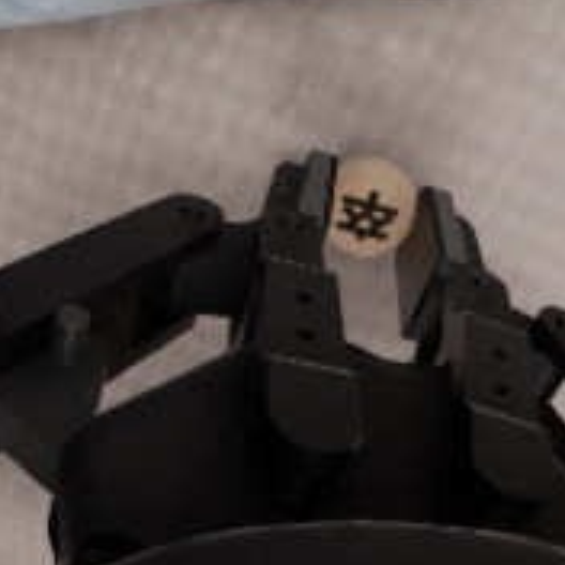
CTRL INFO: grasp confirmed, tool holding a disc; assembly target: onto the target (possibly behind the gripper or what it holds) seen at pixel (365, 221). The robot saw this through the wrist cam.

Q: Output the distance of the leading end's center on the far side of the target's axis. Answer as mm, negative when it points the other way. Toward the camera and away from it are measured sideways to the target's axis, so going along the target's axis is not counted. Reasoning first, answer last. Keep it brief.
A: Leading end at (366, 196), target at (365, 221)
Gap along the axis ≈ 3.9 mm
Pushed straight on, it lands at (366, 190)
Its miss has a component of 30.9 px towards the camera
Scale that way ≈ 3.36 px/mm
Offset = 30.9 / 3.36 = 9.2 mm
So: -9.2
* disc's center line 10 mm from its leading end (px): (366, 214)
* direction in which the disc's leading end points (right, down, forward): [0.05, -0.48, 0.88]
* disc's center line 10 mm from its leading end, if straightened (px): (367, 214)
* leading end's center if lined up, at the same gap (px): (365, 228)
